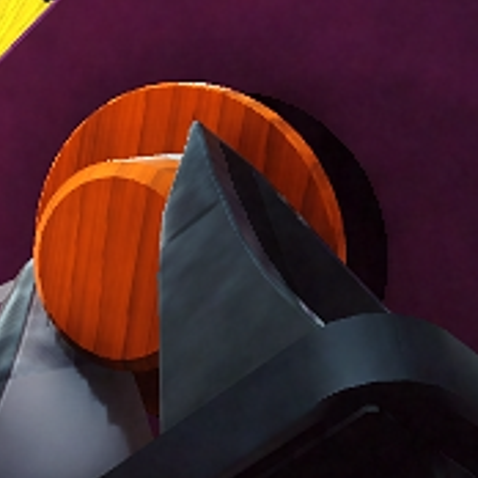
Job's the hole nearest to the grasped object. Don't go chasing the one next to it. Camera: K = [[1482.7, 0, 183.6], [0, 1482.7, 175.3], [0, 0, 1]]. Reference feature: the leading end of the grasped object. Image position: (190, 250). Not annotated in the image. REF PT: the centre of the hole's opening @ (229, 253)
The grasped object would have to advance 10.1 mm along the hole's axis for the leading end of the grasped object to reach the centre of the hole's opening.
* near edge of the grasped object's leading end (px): (340, 208)
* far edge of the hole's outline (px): (90, 292)
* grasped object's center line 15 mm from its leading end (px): (120, 267)
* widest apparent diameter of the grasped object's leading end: 335 px
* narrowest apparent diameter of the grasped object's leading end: 294 px
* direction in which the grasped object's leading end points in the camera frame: [0.46, -0.06, 0.89]
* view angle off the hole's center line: 22°
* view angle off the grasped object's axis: 28°
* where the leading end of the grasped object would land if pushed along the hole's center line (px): (224, 241)
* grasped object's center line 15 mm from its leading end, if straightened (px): (131, 266)

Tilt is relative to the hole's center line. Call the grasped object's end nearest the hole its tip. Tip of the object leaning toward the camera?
Yes

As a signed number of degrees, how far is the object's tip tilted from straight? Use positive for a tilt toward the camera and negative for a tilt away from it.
+5°
